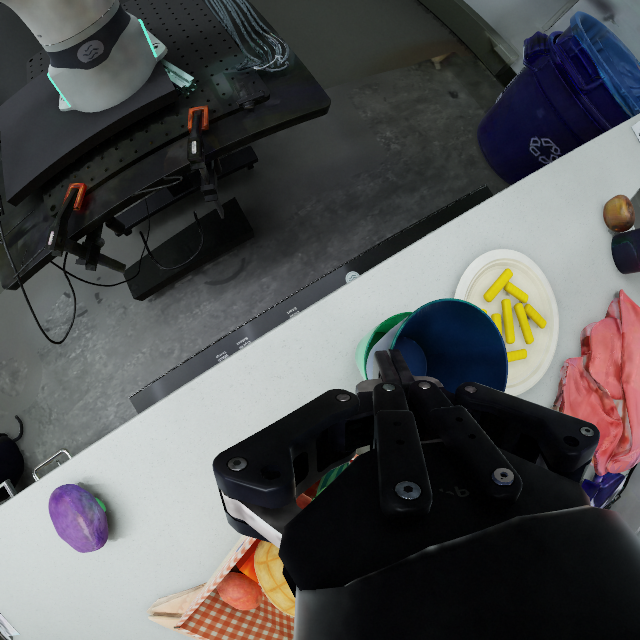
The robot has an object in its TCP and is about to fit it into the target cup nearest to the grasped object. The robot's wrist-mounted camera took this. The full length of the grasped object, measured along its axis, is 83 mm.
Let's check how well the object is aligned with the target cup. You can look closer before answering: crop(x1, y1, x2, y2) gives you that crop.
crop(290, 270, 490, 470)
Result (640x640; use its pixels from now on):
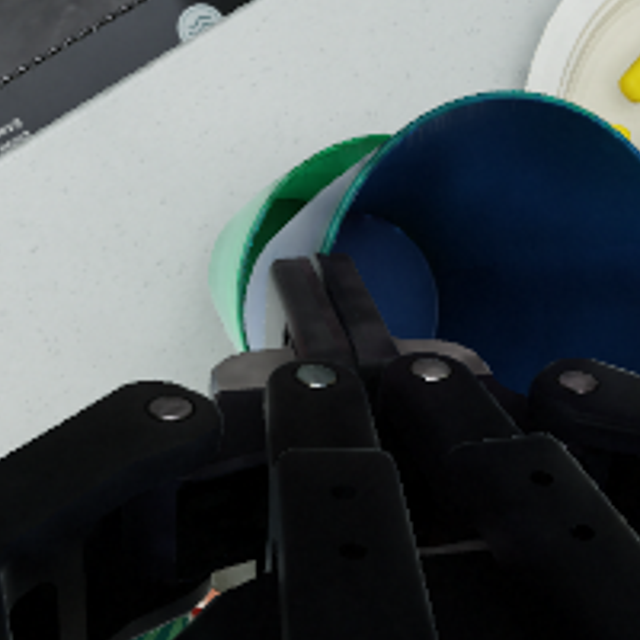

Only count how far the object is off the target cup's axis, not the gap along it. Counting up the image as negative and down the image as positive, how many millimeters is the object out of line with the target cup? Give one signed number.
+6.6 mm

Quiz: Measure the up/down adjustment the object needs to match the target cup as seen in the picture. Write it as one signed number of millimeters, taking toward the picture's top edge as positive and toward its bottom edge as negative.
+6.6 mm

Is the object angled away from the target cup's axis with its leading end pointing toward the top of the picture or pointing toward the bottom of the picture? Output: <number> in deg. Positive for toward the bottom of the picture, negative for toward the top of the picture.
4

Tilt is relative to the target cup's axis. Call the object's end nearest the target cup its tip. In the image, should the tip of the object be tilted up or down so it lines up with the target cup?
up

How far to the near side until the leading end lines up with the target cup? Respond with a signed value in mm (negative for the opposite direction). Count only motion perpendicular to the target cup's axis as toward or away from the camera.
-11.9

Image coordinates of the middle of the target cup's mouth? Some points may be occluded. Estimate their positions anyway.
[389, 293]

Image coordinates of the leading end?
[345, 311]

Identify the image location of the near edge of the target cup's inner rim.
[246, 260]

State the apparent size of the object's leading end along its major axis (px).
213 px

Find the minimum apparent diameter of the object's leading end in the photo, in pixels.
195 px

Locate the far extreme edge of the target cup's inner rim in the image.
[515, 321]

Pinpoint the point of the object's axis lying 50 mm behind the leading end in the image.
[439, 317]

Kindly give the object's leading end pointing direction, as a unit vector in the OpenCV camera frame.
[-0.15, 0.11, 0.98]

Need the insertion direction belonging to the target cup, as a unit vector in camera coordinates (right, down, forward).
[-0.14, 0.04, 0.99]

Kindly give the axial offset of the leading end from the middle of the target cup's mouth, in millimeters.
3.6 mm

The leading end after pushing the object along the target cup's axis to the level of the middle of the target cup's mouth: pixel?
[339, 309]

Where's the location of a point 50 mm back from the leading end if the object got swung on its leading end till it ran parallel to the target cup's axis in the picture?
[437, 334]
